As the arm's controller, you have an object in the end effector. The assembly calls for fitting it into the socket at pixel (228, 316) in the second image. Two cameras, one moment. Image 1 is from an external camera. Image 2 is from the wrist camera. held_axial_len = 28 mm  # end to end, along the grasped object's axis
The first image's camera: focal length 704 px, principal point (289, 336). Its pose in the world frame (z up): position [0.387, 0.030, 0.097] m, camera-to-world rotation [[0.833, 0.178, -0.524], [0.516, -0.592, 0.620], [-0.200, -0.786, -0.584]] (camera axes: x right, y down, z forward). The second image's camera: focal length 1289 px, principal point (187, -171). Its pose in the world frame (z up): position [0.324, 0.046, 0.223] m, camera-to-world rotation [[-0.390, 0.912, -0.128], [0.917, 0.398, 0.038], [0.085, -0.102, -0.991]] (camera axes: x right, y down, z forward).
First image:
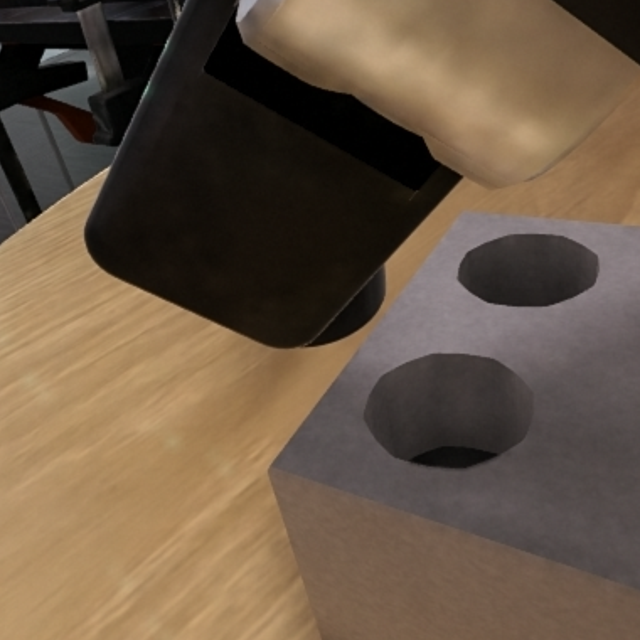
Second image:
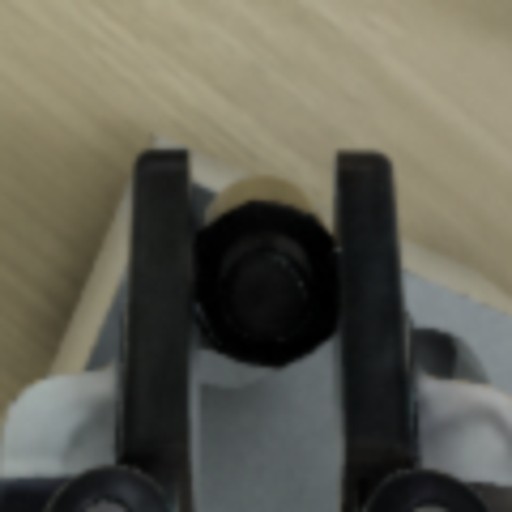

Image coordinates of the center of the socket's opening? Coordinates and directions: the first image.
(447, 405)

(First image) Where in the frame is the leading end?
(313, 296)

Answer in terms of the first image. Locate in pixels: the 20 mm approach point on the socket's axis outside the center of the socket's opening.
(432, 256)

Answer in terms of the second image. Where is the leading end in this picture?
(263, 239)

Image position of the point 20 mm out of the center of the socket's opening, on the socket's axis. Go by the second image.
(247, 360)

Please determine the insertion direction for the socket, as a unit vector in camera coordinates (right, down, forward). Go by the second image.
[-0.09, 0.10, 0.99]

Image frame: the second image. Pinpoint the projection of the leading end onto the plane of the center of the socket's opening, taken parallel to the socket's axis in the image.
(248, 216)

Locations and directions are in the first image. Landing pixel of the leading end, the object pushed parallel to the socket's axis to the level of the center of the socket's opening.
(334, 394)

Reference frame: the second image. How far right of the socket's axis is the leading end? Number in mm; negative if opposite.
+2.8

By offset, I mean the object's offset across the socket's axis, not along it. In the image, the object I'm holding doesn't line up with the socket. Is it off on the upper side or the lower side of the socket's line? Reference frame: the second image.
upper

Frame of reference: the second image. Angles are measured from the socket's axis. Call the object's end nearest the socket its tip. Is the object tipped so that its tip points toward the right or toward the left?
Its tip points toward the right.

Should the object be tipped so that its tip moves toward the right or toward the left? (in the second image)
Its tip should move toward the left.

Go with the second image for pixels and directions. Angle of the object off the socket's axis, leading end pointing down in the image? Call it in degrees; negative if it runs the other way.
-1
